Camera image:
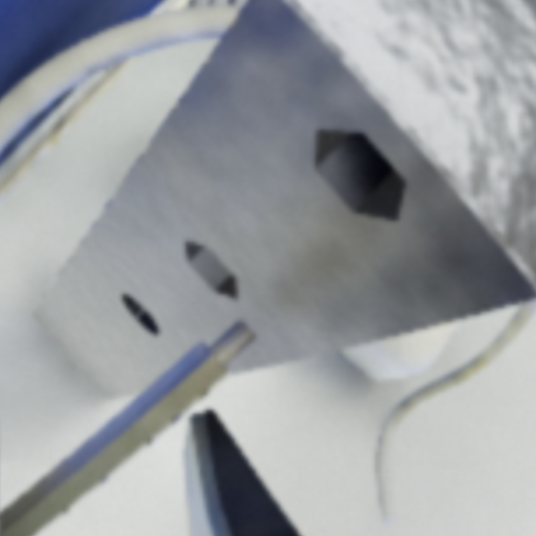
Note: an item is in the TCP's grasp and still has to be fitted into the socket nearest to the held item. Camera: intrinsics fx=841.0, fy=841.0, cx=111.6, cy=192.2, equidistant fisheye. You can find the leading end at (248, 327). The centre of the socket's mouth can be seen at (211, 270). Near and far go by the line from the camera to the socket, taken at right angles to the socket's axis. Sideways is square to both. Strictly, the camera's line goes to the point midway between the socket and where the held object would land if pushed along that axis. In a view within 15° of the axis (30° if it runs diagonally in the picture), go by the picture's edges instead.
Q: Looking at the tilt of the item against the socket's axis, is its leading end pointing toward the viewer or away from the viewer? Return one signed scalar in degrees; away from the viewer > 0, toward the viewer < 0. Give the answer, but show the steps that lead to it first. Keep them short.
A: If it were straight, the item would be seen about 71° from end-on
It's seen about 88° from end-on
Its back end leans 88 - 71 = 17° away from the viewer, so its leading end points toward the viewer
Answer: -17

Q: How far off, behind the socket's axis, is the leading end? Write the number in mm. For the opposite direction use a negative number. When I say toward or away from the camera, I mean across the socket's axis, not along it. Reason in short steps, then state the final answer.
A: Leading end at (248, 327), socket at (211, 270)
Gap along the axis ≈ 2.2 mm
Pushed straight in, it lands at (261, 315)
Its miss has a component of 5.5 px toward the viewer
Scale that way ≈ 2.98 px/mm
Offset = 5.5 / 2.98 = 1.8 mm
Answer: -1.8

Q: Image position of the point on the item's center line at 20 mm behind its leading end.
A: (119, 441)

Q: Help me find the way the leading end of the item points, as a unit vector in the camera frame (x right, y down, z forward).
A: [0.74, -0.67, 0.01]

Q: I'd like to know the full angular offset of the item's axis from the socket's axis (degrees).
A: 18 degrees
